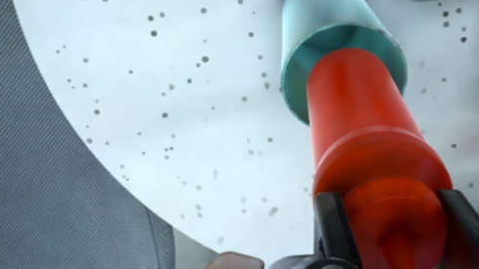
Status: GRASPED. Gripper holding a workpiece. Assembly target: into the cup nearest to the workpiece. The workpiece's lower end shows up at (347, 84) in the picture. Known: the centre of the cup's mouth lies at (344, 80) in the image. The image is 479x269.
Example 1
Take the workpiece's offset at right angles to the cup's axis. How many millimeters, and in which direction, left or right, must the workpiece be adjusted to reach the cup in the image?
0.7 mm, left

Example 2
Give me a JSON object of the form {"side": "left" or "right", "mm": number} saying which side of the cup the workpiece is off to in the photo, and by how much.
{"side": "right", "mm": 0.7}

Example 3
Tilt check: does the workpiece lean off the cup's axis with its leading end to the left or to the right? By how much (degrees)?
1° right

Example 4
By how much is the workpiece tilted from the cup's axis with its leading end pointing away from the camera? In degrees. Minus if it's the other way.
+4

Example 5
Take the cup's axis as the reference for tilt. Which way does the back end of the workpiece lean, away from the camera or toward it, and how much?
Toward the camera, 4 degrees.
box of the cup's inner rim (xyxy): [283, 25, 403, 131]
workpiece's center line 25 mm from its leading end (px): (357, 116)
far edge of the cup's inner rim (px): (360, 128)
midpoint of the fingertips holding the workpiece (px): (386, 225)
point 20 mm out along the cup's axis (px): (353, 107)
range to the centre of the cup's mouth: 24.4 cm
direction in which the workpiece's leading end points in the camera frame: [-0.02, -0.39, 0.92]
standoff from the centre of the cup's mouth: 3.6 mm
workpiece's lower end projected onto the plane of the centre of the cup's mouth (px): (346, 80)
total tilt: 4°
